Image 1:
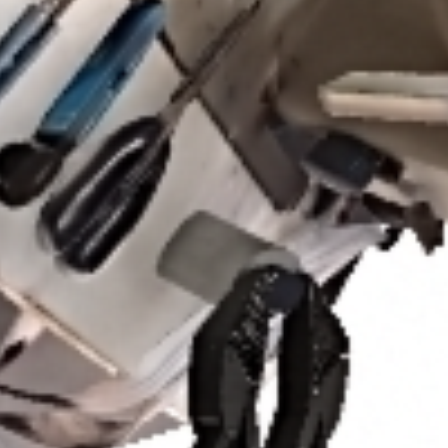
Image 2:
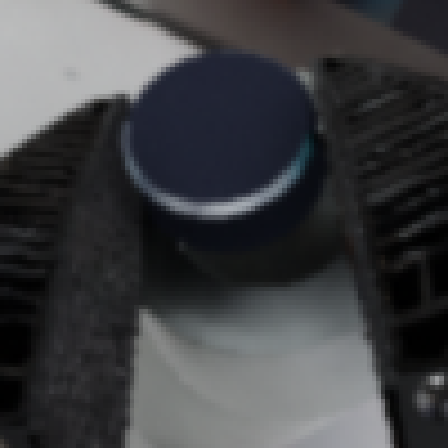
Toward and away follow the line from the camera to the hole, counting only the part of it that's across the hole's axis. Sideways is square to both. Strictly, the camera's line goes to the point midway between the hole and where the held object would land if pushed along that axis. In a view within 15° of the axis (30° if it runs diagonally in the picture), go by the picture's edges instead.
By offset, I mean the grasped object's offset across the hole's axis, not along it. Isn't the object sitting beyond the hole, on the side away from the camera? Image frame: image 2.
Yes
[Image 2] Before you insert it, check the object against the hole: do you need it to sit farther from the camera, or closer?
Closer
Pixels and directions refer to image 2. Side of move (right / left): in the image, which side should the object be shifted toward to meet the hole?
Right
